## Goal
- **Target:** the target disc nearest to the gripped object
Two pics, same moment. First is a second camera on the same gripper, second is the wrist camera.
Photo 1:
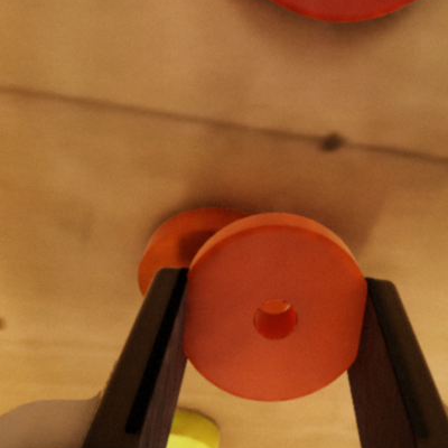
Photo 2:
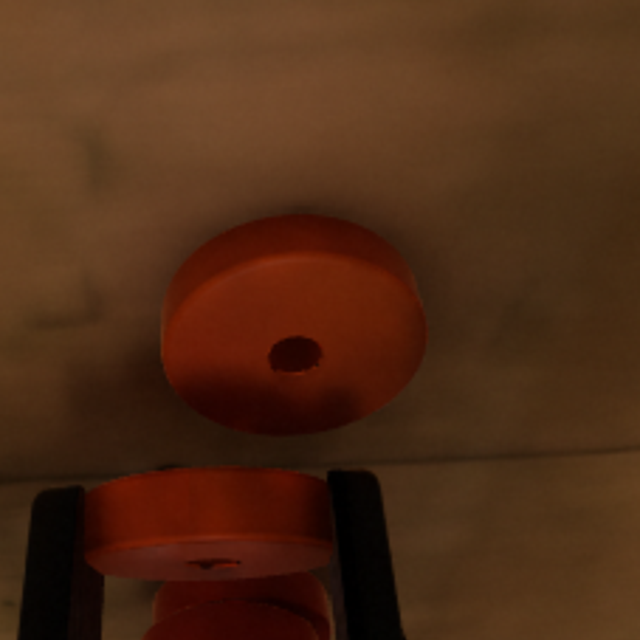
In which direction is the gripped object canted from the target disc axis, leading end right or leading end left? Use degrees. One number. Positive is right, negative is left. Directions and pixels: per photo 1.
-1
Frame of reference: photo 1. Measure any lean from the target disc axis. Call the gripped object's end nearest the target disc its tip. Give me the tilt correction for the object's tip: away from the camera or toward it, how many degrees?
Toward the camera, 22°
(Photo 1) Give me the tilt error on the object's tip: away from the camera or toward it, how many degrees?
Away from the camera, 22°
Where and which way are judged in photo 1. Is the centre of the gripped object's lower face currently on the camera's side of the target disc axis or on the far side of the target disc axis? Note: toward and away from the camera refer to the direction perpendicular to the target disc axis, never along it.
camera's side
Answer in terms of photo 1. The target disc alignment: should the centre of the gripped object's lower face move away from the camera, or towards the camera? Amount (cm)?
away, 1.5 cm
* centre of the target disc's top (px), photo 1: (215, 290)
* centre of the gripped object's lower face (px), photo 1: (274, 296)
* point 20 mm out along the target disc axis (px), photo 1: (200, 364)
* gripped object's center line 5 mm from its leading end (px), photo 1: (275, 308)
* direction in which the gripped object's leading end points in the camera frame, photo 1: [-0.09, -0.23, 0.97]
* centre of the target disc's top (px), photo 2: (294, 356)
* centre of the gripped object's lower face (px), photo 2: (209, 496)
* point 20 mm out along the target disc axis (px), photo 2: (311, 474)
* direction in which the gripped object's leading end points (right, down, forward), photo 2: [-0.03, -0.90, 0.44]
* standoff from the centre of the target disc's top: 1.3 cm
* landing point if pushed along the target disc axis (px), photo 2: (206, 426)
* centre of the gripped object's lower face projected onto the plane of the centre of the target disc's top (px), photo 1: (277, 253)
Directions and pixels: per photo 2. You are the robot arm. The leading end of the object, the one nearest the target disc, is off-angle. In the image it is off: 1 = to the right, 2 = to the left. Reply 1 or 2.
1
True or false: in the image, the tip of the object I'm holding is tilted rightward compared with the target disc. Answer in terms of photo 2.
True
